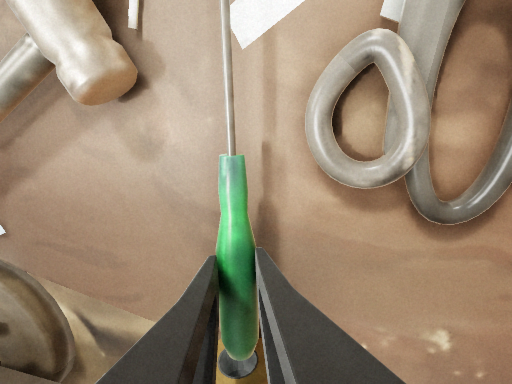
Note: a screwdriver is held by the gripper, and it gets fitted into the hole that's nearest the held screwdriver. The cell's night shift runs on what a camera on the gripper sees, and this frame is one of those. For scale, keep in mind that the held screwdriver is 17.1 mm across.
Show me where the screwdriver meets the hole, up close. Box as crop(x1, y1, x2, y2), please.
crop(200, 184, 400, 384)
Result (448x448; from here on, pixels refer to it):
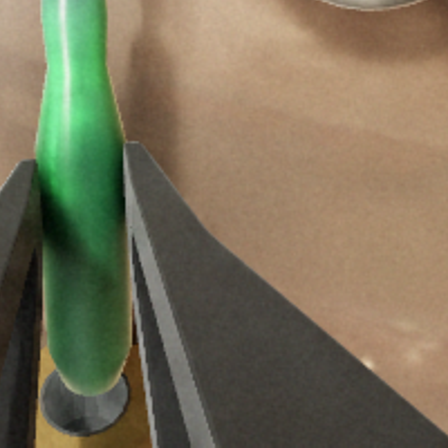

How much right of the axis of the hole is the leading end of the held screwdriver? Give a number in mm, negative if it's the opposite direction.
1.5

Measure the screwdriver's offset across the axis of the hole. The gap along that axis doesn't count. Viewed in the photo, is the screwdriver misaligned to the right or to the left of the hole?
Right

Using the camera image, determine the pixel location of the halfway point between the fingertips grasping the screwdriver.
(82,178)

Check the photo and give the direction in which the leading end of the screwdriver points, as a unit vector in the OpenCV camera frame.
[0.02, 0.96, 0.28]

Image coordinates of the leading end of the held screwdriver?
(91,373)

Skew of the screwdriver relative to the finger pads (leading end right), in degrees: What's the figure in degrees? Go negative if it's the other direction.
-0.6

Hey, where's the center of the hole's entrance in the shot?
(85,394)

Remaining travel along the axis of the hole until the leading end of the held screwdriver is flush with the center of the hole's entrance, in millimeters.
7.9 mm

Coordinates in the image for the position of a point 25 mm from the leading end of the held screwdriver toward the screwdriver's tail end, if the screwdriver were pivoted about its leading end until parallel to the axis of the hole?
(86,270)

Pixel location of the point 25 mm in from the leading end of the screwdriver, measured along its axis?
(86,271)

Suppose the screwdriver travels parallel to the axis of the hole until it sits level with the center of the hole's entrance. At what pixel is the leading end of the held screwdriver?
(93,403)

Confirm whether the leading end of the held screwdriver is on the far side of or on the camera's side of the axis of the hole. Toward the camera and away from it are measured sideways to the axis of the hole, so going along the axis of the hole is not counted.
camera's side

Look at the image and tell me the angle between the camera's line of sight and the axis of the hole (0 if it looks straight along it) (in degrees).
42.6
